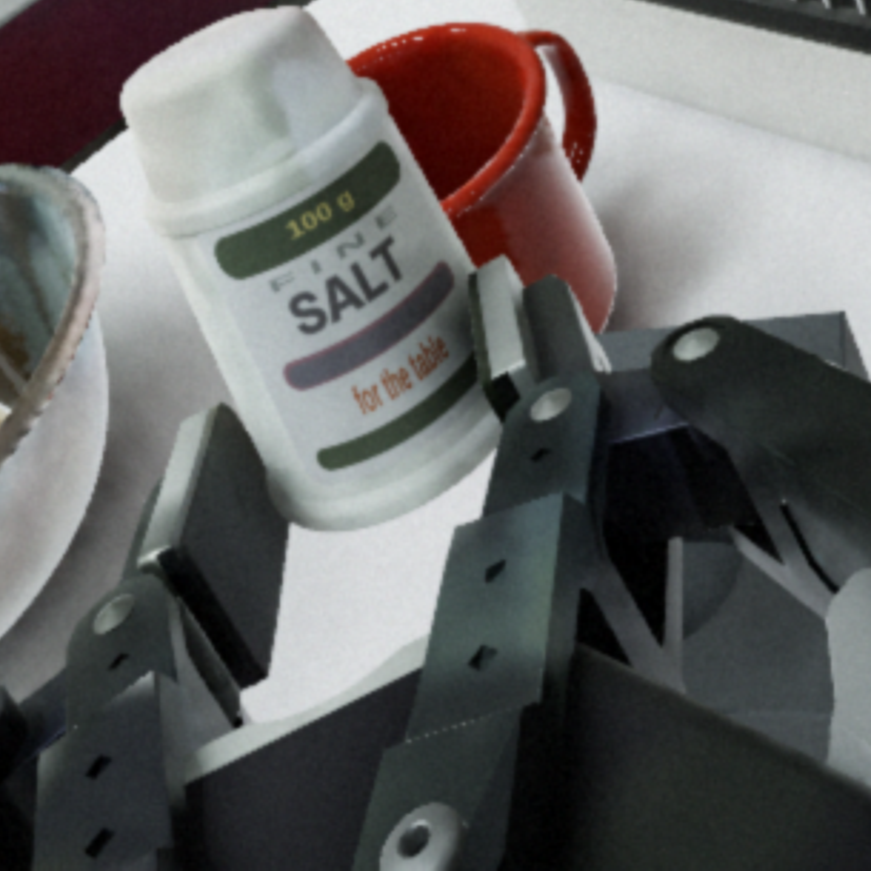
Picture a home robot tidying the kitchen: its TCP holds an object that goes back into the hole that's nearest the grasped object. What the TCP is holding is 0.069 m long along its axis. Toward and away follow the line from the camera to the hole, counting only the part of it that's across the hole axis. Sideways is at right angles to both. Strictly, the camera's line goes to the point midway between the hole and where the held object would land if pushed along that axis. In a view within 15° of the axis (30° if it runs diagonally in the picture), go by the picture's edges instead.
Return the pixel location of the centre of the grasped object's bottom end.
(404, 424)

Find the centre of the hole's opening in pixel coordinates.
(635, 539)

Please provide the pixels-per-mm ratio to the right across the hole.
5.0

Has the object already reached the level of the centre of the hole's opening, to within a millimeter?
No

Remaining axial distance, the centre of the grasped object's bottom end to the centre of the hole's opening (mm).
77 mm

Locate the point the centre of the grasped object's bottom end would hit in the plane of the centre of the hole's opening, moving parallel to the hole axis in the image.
(580, 677)

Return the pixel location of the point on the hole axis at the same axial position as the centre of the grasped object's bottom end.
(486, 283)

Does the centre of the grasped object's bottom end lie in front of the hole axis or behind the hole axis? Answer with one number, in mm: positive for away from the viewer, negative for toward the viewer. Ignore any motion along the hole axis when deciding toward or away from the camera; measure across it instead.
-16

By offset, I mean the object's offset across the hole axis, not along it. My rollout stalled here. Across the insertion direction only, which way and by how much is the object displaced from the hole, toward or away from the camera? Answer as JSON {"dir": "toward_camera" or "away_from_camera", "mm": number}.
{"dir": "toward_camera", "mm": 16}

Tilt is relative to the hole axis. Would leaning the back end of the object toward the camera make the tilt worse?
No

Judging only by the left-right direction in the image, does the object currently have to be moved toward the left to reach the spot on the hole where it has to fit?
No

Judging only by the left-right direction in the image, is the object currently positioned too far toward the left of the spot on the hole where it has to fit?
Yes
